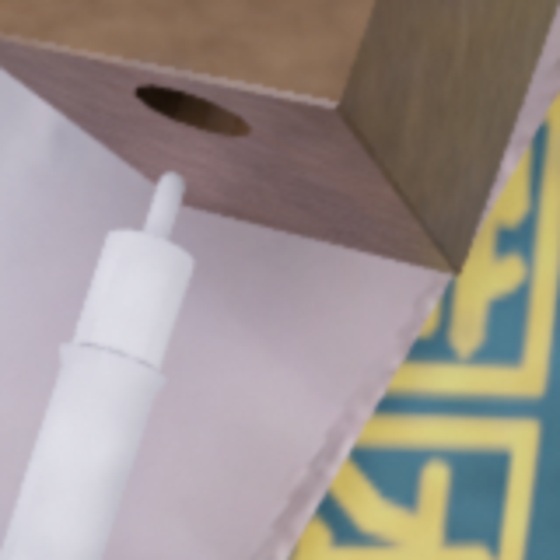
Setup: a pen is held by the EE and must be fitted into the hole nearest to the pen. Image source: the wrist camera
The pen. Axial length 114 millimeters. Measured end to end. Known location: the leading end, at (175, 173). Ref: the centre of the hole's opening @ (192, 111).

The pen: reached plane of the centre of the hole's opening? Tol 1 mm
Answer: no
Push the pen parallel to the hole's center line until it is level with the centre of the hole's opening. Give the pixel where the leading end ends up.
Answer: (192, 123)
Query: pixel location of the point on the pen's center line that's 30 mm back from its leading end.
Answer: (87, 444)
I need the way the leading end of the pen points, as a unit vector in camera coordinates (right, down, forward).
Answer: [0.31, -0.95, 0.05]
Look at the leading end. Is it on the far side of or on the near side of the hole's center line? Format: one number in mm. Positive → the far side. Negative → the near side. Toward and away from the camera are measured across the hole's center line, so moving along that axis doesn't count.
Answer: 5.0
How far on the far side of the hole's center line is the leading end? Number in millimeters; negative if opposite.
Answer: 5.0
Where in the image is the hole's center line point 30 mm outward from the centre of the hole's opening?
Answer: (97, 397)
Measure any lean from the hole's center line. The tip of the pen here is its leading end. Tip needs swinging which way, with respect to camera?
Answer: Toward the camera.
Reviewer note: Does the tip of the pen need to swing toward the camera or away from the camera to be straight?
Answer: The tip needs to swing 9° toward the camera.
